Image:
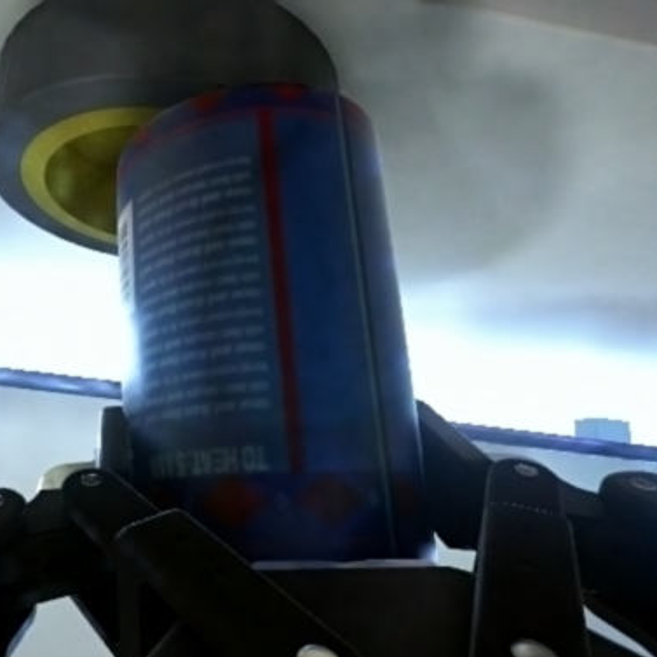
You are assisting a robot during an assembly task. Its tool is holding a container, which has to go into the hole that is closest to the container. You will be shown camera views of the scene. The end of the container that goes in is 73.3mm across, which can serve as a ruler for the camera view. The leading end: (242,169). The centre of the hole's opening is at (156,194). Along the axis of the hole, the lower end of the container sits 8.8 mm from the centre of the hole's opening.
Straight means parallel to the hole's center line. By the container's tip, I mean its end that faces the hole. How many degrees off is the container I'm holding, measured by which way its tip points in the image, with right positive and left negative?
-8°

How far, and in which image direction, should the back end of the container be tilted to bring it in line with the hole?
8° to the left

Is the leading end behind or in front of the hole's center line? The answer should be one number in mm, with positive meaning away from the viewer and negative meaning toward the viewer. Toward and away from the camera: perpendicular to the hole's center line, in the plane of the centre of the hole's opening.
-34.2

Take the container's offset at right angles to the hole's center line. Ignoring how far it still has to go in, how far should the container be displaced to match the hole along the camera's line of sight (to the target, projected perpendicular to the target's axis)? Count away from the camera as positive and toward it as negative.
+34.2 mm

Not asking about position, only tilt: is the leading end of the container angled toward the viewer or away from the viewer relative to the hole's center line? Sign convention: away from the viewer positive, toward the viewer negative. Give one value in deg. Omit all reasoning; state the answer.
1

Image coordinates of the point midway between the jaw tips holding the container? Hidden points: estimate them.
(252,422)

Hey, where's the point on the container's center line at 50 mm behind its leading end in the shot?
(255,333)

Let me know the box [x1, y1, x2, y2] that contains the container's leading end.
[117, 79, 376, 228]

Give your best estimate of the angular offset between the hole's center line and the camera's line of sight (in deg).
61°

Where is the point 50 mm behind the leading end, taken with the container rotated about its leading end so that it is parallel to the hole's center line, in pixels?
(230,333)

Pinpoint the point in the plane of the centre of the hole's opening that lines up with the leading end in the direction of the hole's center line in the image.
(244,142)
